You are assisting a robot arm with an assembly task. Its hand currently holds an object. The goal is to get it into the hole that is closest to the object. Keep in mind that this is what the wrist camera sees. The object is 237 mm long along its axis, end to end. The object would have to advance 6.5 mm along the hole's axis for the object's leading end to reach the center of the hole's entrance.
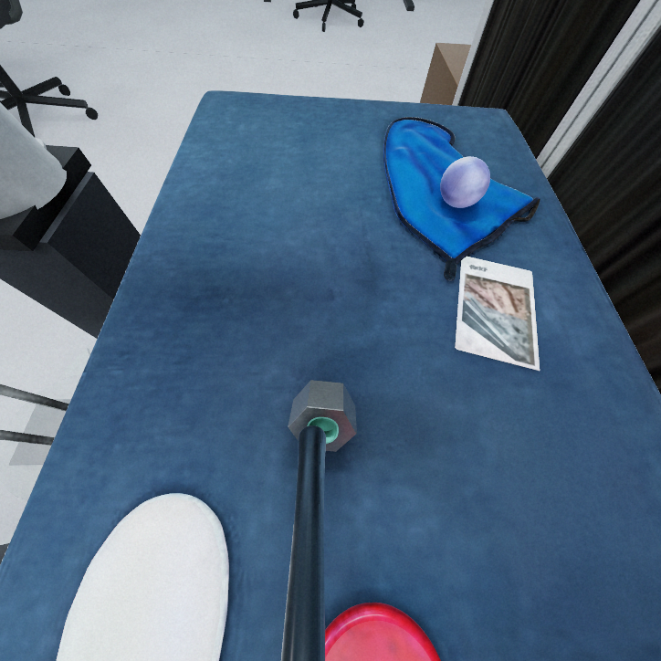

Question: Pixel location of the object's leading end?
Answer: (312, 435)
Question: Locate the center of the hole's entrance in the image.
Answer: (322, 430)
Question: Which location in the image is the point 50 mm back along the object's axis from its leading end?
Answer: (309, 503)
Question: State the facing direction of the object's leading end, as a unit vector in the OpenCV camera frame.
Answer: [-0.03, -0.47, 0.88]
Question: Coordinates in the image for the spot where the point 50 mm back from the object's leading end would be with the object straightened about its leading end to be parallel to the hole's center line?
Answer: (305, 504)
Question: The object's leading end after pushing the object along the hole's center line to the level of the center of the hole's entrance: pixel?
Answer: (313, 428)
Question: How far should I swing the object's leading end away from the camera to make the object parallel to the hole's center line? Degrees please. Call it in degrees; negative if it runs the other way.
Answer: -1
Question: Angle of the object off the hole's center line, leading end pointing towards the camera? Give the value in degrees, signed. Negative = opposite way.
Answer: -1
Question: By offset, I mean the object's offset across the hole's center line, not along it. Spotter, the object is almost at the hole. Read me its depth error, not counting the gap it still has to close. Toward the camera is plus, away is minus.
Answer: +1.8 mm
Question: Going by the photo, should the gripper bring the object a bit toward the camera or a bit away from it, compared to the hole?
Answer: A bit away from the camera, 1.8 mm.
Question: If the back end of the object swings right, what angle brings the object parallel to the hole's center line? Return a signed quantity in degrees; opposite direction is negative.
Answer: -3
